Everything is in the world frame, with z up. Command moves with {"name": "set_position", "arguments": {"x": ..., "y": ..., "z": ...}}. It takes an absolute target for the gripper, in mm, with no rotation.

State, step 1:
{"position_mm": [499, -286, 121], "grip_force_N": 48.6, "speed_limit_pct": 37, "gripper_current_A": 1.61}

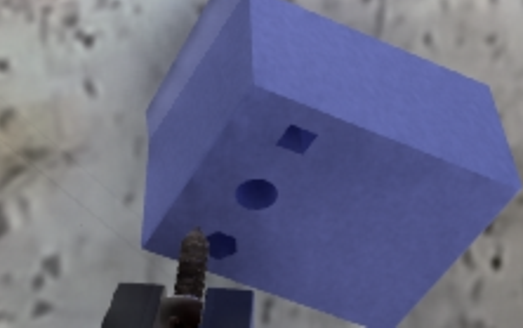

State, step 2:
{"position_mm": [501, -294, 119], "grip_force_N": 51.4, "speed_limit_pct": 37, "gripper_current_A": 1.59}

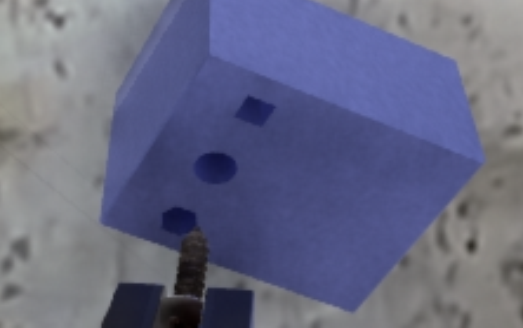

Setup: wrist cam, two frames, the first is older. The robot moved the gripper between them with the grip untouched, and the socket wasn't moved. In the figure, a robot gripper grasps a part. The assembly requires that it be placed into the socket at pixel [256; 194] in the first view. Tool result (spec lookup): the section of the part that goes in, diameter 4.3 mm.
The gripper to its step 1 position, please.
{"name": "set_position", "arguments": {"x": 499, "y": -286, "z": 121}}
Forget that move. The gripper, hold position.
{"name": "set_position", "arguments": {"x": 501, "y": -294, "z": 119}}
